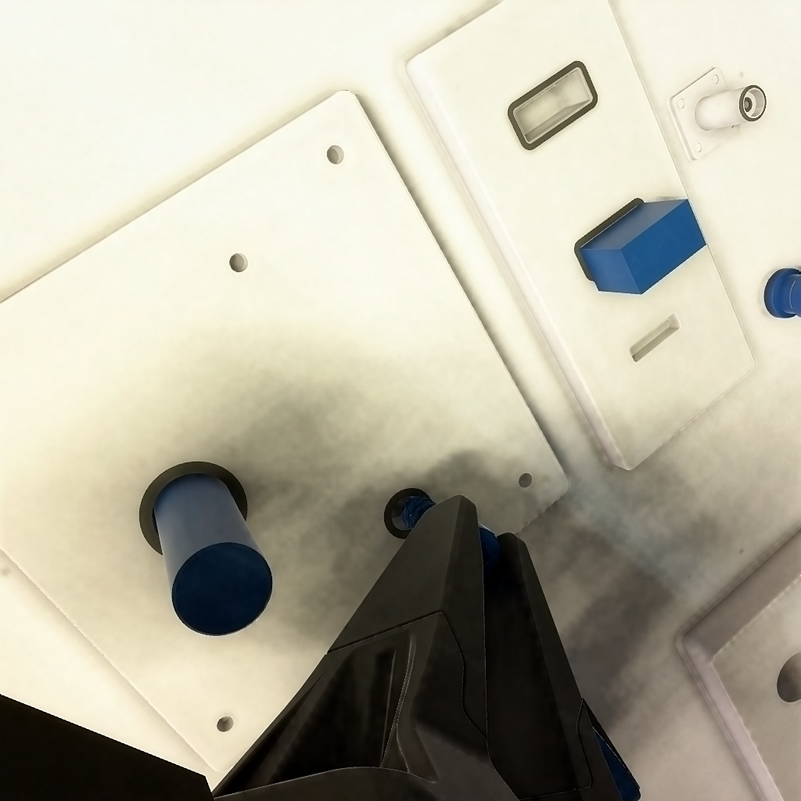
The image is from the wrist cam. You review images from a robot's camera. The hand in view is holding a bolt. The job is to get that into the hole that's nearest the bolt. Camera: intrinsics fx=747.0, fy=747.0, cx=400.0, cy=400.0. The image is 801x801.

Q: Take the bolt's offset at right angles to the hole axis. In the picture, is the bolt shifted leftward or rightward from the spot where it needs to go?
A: It's shifted rightward.
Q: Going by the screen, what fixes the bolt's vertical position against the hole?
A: Bring it lower
